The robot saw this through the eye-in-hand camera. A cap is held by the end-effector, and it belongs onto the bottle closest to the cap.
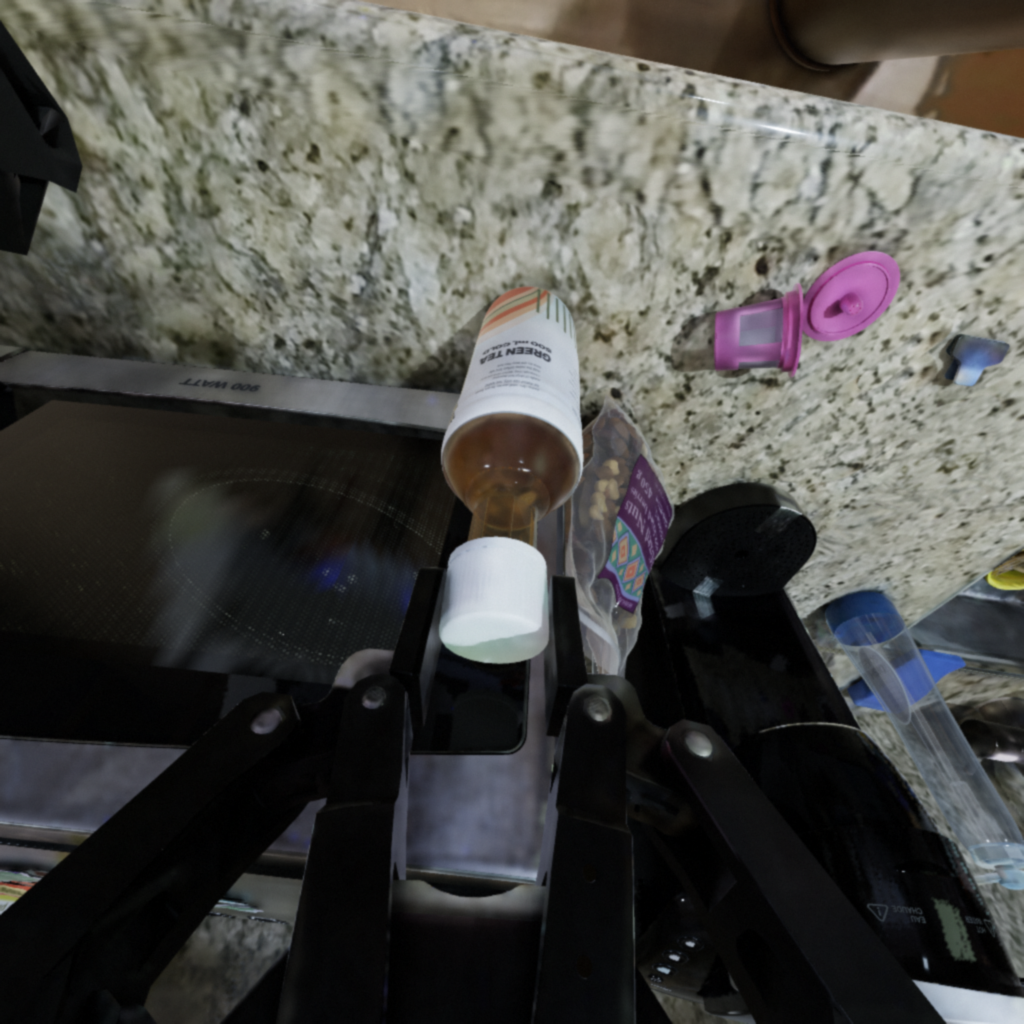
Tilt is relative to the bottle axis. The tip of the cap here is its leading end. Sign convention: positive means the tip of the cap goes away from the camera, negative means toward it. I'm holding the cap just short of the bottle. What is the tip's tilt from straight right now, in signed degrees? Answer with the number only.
-5

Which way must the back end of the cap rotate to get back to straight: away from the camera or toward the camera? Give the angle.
Toward the camera, 5°

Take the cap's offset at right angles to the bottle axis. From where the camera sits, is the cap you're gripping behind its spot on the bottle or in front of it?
In front

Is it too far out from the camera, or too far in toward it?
Too far in toward the camera, 15.8 mm.

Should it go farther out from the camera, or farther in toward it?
Farther out from the camera, 15.8 mm.

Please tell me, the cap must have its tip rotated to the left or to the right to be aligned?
To the right.
